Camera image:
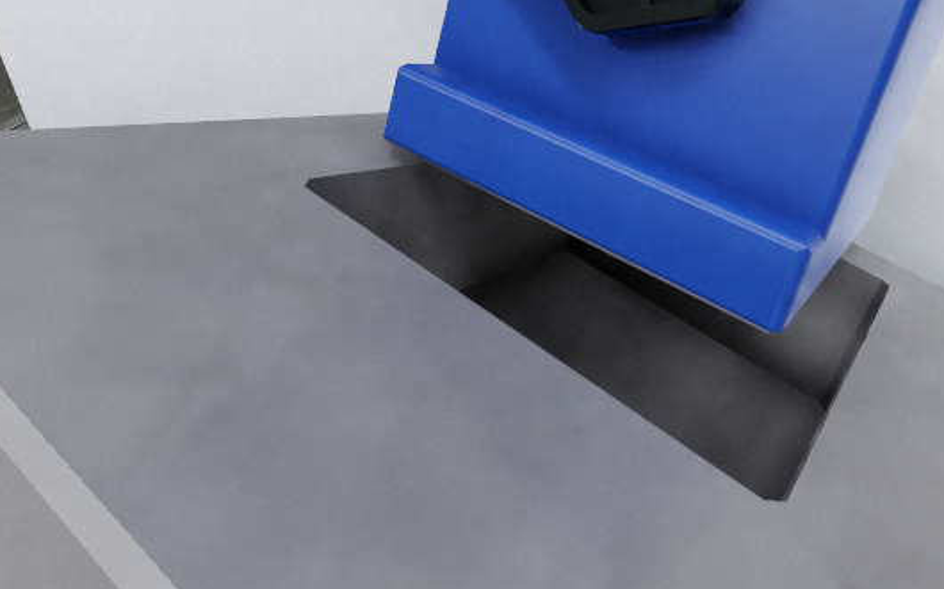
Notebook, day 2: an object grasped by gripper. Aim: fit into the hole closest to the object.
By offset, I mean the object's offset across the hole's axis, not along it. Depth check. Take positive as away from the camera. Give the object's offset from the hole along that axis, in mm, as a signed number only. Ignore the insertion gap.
+12.1
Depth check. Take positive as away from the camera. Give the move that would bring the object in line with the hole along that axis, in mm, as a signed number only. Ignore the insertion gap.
-12.1
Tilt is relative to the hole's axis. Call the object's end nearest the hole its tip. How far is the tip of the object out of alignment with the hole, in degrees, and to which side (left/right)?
3 degrees, right
